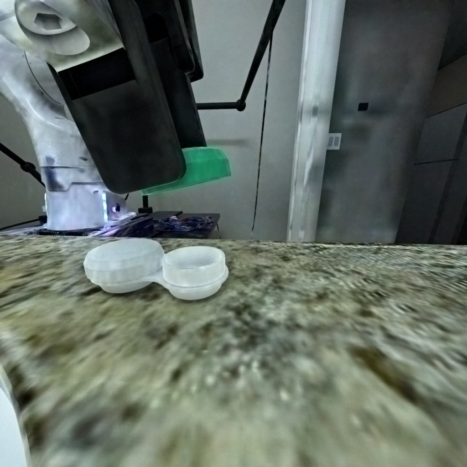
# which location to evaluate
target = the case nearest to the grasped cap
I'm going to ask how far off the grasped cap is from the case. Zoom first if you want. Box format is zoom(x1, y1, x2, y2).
zoom(90, 160, 290, 360)
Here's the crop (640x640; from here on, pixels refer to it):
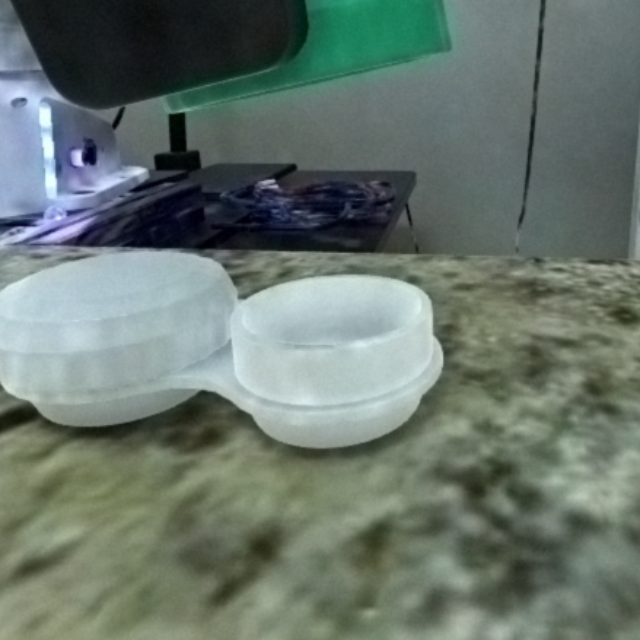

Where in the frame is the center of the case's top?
x=334, y=305

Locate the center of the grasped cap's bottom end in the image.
x=316, y=82

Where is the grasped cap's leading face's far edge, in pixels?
x=317, y=83

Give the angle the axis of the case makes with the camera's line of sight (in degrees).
68°

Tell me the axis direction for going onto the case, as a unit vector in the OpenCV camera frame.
[-0.01, 0.97, 0.26]

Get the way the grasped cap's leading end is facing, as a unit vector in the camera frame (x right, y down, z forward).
[0.21, 0.94, 0.29]

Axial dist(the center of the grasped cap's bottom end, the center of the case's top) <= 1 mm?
no

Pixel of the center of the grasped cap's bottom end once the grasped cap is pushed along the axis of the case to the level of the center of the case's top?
x=330, y=325

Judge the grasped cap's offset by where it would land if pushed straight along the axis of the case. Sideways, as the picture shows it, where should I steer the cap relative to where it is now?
Further right

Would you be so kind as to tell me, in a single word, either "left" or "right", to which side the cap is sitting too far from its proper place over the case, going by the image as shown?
left

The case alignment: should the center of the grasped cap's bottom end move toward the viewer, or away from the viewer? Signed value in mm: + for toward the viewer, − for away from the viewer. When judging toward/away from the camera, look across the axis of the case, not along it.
-6.5

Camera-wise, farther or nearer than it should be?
Nearer
